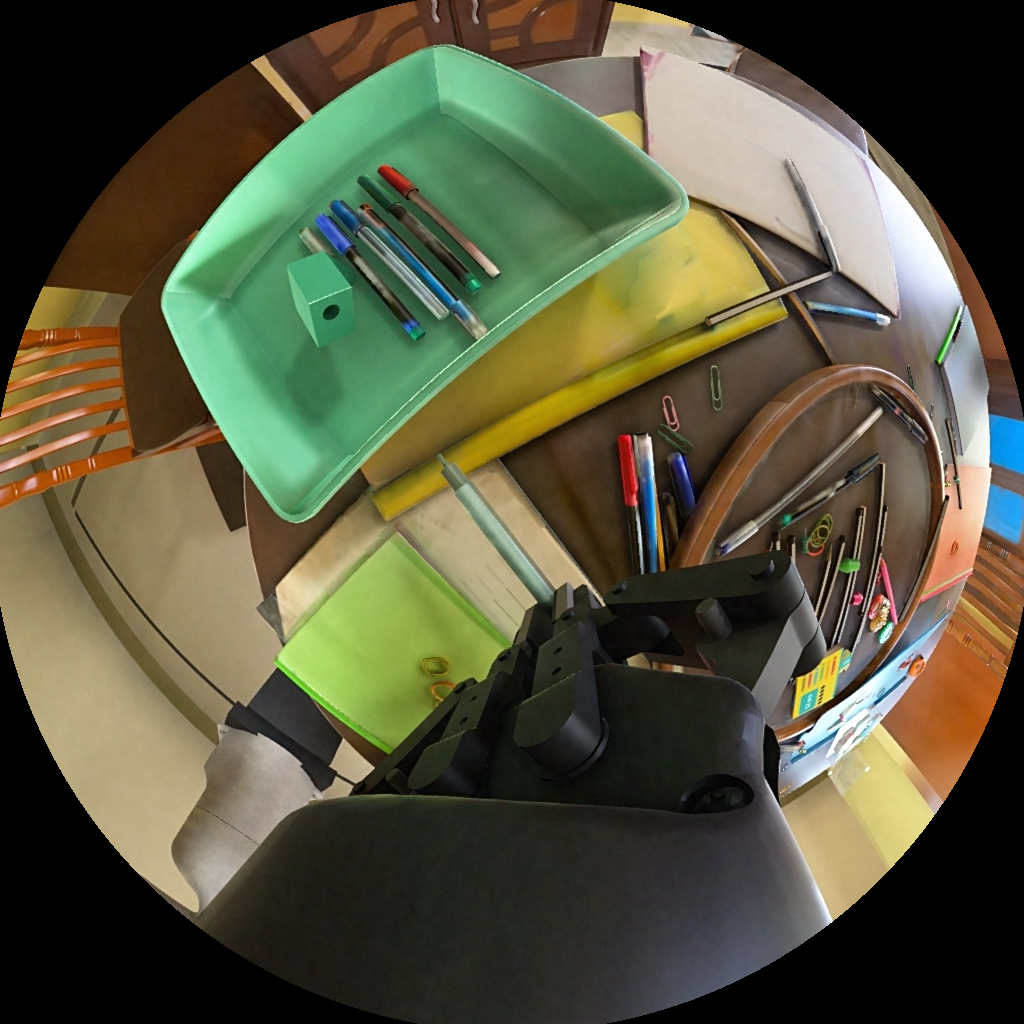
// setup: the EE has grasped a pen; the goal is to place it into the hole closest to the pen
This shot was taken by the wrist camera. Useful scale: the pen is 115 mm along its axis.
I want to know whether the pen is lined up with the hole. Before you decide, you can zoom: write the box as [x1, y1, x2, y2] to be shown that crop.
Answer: [250, 260, 540, 550]
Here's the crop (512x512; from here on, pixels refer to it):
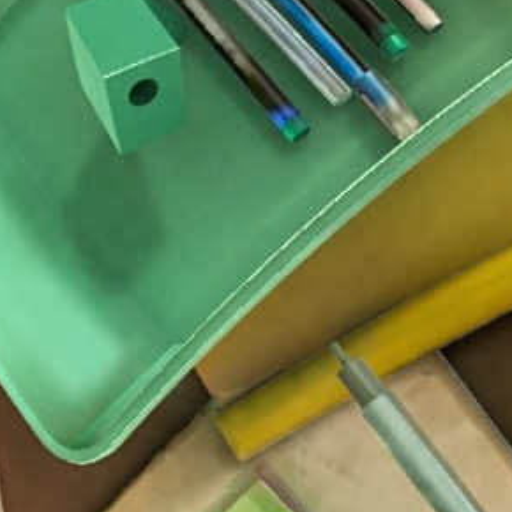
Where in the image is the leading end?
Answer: x=331, y=343
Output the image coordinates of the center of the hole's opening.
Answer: x=143, y=92
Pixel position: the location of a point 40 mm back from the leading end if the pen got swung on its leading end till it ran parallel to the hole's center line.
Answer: x=427, y=475
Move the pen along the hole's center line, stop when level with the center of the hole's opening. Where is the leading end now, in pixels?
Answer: x=162, y=100
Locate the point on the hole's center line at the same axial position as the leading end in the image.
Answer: x=312, y=342
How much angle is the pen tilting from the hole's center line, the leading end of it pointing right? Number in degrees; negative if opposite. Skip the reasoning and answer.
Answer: -1
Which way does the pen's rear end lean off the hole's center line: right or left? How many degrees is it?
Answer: right, 1°
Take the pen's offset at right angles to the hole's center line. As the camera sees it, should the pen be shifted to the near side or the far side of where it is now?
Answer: the near side
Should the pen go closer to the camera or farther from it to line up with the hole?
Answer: Closer
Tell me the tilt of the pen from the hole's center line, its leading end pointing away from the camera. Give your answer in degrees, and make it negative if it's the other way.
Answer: -4
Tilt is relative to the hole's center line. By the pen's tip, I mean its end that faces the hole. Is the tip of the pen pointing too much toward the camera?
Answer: Yes
